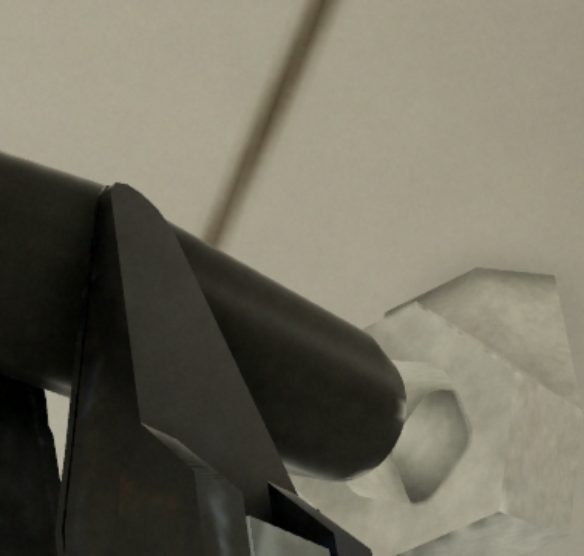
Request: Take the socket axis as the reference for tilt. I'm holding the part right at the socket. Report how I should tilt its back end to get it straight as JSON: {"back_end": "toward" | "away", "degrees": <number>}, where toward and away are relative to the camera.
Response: {"back_end": "toward", "degrees": 6}
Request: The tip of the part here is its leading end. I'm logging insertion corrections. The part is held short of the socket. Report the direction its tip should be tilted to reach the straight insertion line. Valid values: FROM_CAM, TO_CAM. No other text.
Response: FROM_CAM
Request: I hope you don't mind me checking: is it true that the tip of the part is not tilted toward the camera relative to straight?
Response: No
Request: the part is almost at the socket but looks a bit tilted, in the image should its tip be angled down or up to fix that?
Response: its tip should be angled up.
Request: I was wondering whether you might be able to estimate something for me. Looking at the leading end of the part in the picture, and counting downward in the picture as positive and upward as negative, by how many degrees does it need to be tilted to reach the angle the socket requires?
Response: -2°
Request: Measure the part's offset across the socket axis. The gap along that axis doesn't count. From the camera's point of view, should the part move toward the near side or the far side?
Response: Toward the far side.
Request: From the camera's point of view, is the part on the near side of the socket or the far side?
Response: The near side.
